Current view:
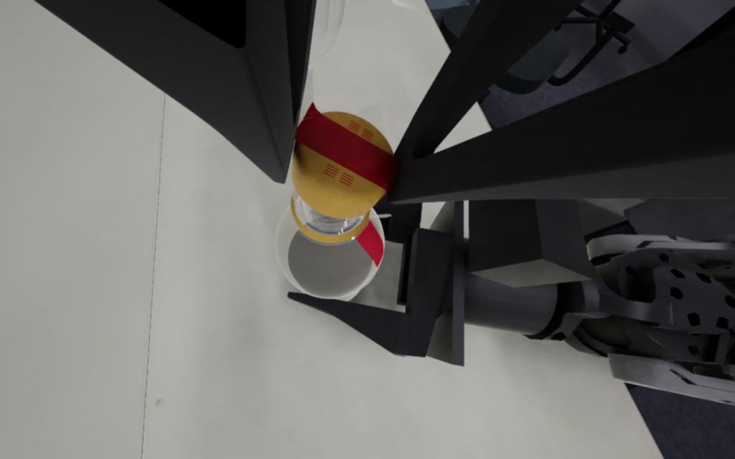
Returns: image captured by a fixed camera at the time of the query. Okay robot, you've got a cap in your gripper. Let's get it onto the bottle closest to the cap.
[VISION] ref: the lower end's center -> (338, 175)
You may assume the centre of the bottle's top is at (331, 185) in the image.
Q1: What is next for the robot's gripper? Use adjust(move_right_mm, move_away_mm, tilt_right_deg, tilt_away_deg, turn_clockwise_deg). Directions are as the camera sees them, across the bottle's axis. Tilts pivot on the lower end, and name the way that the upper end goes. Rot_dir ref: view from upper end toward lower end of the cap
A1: adjust(-2.2, -0.1, -13, 2, 0)

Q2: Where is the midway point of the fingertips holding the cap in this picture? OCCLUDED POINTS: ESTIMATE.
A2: (342, 173)

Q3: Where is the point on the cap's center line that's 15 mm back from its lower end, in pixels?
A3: (353, 147)

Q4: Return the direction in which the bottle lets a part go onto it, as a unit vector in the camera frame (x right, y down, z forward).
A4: [-0.15, 0.38, 0.91]

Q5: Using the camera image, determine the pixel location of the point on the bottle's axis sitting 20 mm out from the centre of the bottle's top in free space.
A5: (332, 144)

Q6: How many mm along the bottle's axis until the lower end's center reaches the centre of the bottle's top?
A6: 5.5 mm

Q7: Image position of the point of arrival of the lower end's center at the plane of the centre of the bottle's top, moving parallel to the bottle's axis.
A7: (338, 185)

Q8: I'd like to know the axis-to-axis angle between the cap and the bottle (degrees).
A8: 13°
